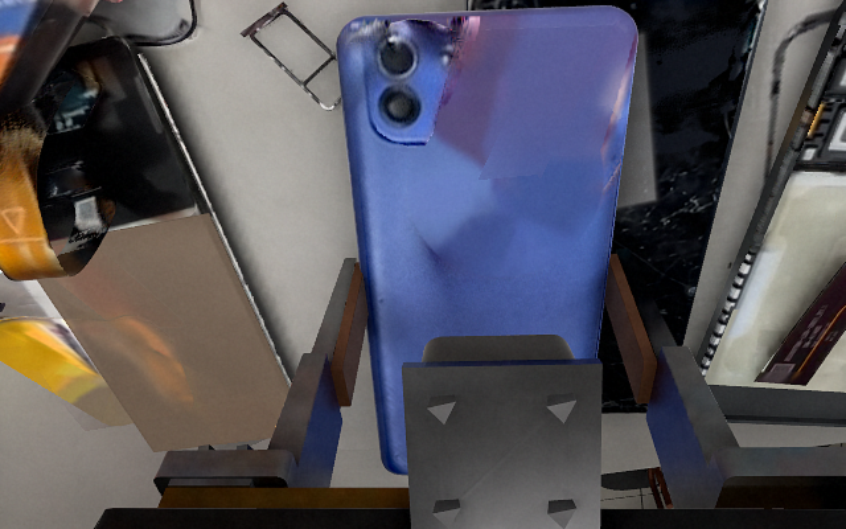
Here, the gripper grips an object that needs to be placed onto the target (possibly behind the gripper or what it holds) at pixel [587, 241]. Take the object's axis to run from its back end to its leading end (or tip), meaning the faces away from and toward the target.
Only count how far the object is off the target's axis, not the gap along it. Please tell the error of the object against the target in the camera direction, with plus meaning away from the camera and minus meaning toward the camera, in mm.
+2.1 mm

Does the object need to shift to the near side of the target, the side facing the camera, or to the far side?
near

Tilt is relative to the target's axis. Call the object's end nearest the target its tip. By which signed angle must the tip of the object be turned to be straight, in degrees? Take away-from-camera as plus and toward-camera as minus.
-4°

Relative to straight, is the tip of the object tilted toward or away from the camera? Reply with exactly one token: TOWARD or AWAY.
AWAY

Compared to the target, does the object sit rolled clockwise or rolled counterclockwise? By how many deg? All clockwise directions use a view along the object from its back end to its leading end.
0 degrees

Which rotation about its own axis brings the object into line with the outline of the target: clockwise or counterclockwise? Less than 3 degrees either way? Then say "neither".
neither

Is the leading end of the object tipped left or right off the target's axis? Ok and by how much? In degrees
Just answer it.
left, 1 degree
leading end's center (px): (481, 282)
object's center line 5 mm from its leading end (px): (482, 291)
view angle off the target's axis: 34 degrees
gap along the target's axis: 7.5 mm
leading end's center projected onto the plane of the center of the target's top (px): (480, 269)
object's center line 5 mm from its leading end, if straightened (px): (482, 292)
